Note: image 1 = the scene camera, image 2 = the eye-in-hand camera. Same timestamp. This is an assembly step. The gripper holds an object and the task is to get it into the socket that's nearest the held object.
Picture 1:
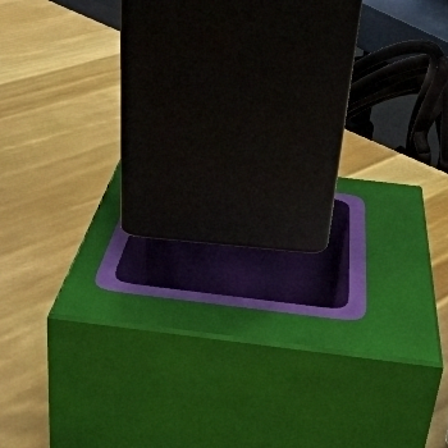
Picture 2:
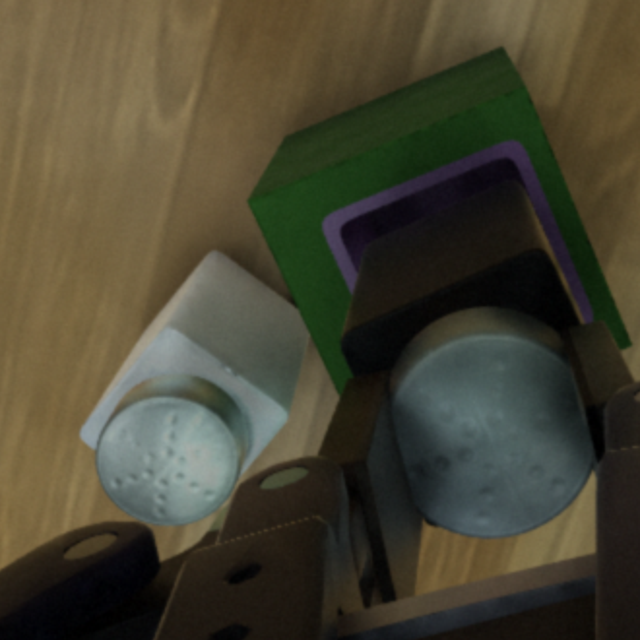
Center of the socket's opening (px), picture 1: (240, 237)
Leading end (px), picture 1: (230, 196)
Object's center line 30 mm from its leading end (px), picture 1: (241, 41)
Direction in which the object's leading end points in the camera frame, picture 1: [-0.04, 0.81, 0.58]
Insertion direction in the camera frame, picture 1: [-0.06, 0.84, 0.53]
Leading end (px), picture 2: (473, 285)
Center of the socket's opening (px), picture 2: (459, 272)
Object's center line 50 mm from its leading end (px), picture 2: (485, 390)
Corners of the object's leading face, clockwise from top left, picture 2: (359, 244), (517, 173), (586, 325), (430, 393)
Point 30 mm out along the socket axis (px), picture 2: (465, 333)
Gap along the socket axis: 7.9 mm
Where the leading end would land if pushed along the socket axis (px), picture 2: (471, 270)
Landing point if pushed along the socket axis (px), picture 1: (227, 234)

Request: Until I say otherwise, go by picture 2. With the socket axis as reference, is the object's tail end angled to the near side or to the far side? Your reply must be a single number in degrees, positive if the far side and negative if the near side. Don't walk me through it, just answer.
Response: -4

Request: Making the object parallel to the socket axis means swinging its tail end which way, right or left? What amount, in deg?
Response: Right, 1 degree

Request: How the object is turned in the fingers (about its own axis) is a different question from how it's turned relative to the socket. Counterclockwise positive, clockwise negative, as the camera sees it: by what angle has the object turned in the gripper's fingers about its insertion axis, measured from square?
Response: 11°

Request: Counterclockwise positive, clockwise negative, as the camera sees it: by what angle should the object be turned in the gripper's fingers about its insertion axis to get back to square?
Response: -11°

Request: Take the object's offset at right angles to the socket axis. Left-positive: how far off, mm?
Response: -2.7 mm

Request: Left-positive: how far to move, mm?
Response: 2.7 mm

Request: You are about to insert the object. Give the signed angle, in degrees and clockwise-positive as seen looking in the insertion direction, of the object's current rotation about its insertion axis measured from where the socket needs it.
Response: -2°

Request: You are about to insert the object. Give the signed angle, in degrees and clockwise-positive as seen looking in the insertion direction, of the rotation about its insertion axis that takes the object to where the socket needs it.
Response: +2°

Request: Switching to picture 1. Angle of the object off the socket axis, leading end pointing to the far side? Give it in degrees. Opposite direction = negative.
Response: +4

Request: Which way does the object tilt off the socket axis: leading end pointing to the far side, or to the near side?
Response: Far side
